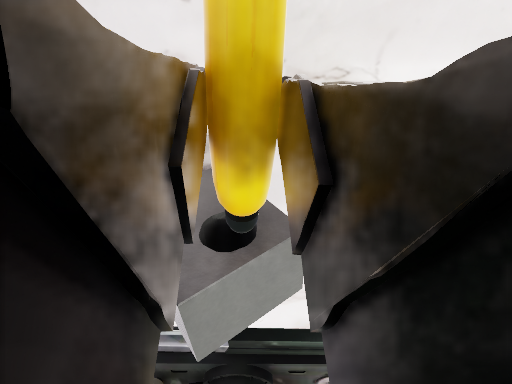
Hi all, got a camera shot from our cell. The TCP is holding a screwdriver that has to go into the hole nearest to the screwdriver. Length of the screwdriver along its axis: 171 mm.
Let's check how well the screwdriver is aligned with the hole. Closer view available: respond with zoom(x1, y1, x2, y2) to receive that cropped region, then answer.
zoom(110, 30, 390, 310)
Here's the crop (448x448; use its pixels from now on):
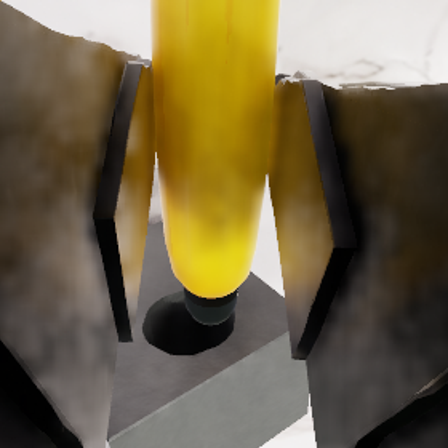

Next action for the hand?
Tilt the screwdriver's back end 5° to the left and 8° away from the viewer, pivoting on its leading end. Shift the screwdriver 5.5 mm to the left and 4.3 mm away from the viewer. Then slide it straight in.

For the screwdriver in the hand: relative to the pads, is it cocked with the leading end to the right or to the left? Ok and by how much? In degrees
Right, 1°

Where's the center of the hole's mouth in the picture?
x=189, y=319

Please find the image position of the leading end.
x=210, y=311

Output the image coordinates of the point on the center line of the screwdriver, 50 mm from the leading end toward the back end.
x=214, y=125

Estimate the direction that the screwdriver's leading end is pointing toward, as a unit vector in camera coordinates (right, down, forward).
[-0.04, 0.71, 0.71]

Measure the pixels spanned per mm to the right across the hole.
4.0

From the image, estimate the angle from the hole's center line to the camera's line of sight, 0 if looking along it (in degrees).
46°

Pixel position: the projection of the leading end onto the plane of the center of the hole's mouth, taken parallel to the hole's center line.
x=212, y=328

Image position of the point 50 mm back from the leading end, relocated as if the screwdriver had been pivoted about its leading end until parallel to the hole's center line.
x=186, y=108

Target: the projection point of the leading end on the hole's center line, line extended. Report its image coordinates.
x=186, y=303
